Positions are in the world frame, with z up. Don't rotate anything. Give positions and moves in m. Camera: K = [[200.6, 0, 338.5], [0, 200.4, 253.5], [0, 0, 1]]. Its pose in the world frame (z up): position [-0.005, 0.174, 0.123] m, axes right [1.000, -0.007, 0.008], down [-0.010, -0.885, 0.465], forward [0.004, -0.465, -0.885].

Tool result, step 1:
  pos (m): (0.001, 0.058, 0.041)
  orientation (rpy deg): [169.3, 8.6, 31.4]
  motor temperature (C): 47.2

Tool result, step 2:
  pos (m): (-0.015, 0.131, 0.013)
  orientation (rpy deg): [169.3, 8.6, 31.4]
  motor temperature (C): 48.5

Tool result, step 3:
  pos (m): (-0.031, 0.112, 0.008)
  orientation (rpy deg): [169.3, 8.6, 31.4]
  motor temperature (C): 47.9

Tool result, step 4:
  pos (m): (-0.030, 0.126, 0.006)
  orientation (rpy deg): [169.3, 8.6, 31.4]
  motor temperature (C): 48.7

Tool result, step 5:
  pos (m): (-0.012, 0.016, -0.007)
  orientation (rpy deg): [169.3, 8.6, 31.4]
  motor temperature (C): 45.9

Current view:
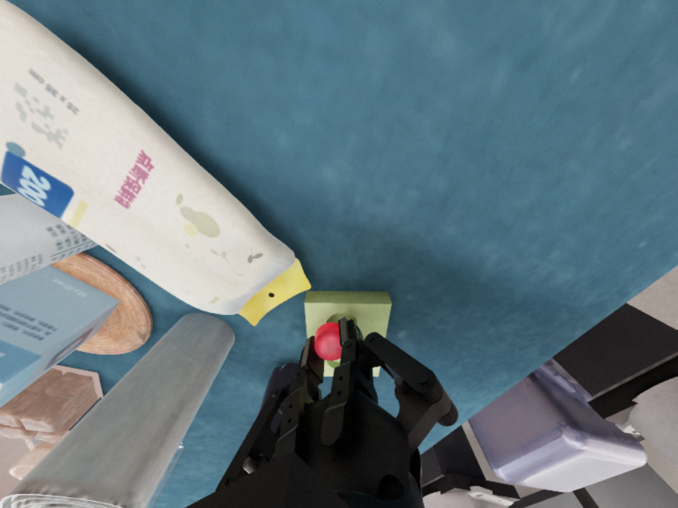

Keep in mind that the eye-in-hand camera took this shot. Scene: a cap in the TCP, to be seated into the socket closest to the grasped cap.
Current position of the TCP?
(-0.012, 0.016, -0.007)

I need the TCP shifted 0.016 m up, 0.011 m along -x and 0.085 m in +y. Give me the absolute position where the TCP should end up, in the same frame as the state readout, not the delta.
(-0.023, 0.101, 0.009)
